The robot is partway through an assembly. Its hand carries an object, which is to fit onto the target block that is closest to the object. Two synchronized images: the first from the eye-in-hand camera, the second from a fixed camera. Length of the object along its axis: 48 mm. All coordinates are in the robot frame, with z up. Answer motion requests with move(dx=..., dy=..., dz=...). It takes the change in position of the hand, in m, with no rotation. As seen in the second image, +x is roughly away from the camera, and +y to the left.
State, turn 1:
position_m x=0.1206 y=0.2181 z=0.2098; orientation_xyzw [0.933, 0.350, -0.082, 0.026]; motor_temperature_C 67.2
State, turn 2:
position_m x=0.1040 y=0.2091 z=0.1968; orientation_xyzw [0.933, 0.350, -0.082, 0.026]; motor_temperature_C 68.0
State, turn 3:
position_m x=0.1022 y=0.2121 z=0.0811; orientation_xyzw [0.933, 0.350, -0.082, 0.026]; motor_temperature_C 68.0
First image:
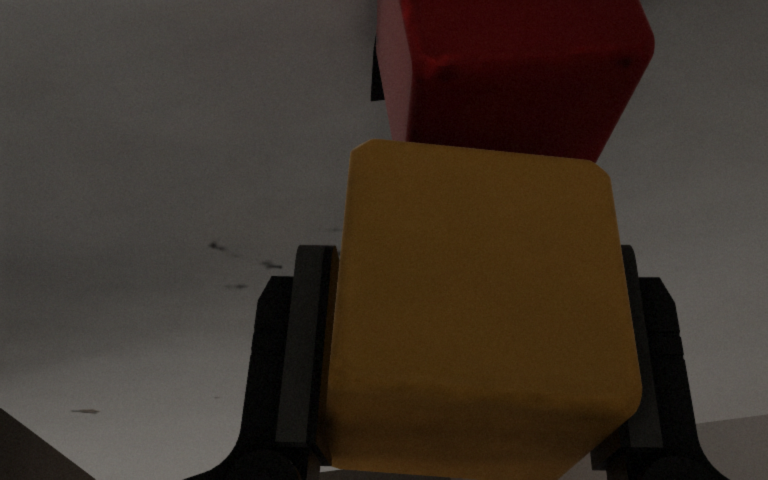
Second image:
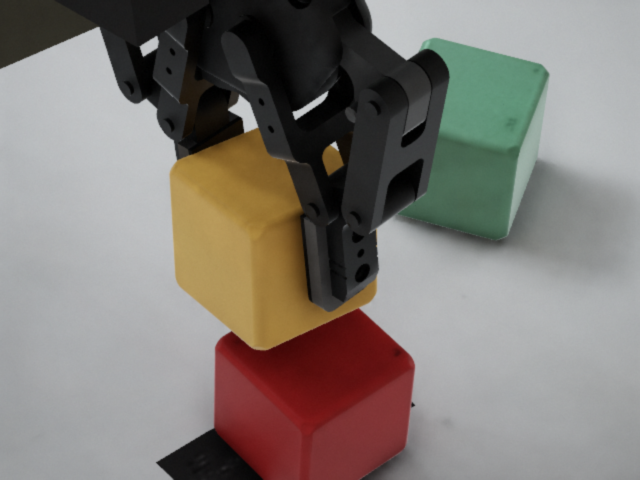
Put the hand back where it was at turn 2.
move(dx=0.0018, dy=-0.0030, dz=0.1157)
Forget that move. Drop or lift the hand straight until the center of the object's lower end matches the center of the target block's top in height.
move(dx=0.0000, dy=0.0000, dz=-0.0167)
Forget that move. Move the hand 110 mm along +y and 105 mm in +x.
move(dx=0.1050, dy=0.1100, dz=0.0000)
